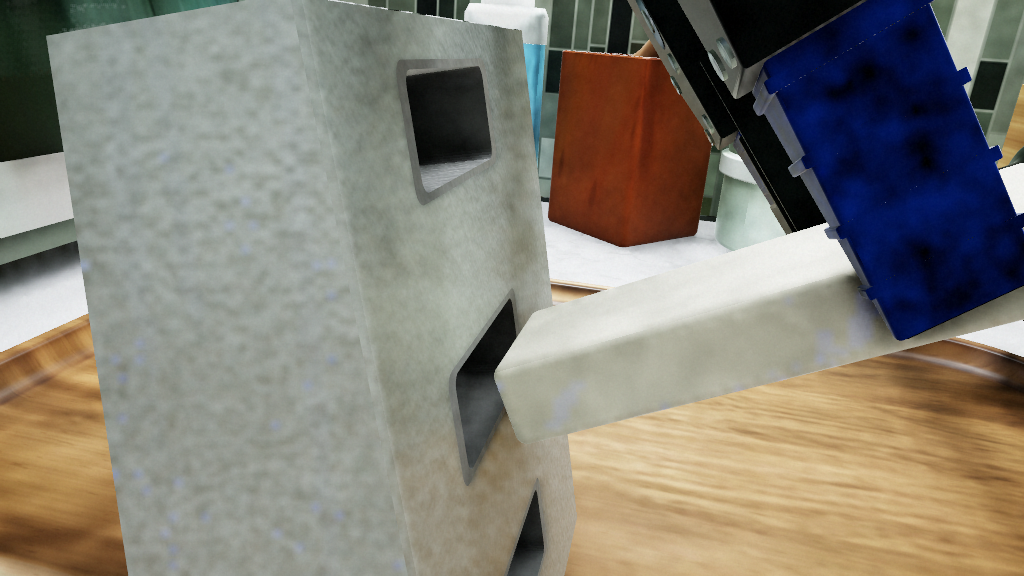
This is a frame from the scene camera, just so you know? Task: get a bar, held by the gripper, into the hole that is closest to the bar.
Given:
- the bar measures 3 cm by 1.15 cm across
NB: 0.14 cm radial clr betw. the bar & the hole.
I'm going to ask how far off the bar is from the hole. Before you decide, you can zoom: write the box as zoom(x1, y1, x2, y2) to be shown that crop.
zoom(390, 36, 930, 576)
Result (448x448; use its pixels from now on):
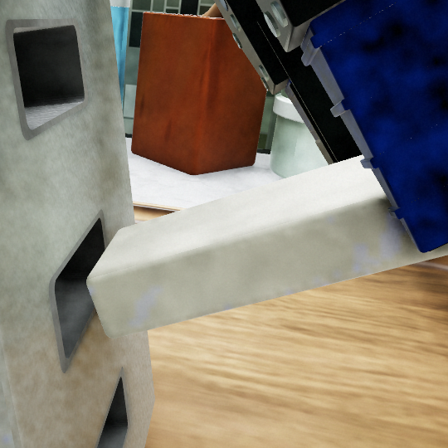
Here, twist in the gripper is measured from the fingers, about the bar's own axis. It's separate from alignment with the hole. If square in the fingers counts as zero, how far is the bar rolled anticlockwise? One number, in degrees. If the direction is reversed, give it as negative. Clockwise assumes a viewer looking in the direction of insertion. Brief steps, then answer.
Across its leading end, its midline runs from (100, 250) to (121, 307)
Square in the fingers, that would run from (102, 249) to (120, 308)
So it's rolled about 10° anticlockwise
=> +10
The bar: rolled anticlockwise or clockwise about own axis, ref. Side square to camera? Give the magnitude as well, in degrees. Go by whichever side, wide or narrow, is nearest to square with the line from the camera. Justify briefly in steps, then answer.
Across its leading end, its midline runs from (100, 250) to (121, 307)
Square to the camera, that would run from (102, 249) to (119, 309)
So it's rolled about 16° anticlockwise
=> anticlockwise, 16°
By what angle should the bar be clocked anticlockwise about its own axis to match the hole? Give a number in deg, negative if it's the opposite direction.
+5
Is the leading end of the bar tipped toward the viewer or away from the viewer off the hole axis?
away
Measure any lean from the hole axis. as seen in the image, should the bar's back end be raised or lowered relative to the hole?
it should be lowered.
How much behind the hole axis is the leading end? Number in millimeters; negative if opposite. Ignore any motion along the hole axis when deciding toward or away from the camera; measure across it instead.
+0.3
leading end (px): (111, 279)
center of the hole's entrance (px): (85, 280)
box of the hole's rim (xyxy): [53, 215, 108, 363]
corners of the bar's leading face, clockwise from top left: (115, 228), (133, 279), (106, 343), (81, 278)
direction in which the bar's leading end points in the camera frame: [-0.92, 0.29, 0.27]
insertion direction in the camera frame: [-0.97, 0.05, 0.25]
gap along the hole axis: 4.9 mm
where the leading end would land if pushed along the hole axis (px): (85, 279)
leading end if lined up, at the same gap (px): (111, 279)
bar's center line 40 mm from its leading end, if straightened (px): (344, 274)
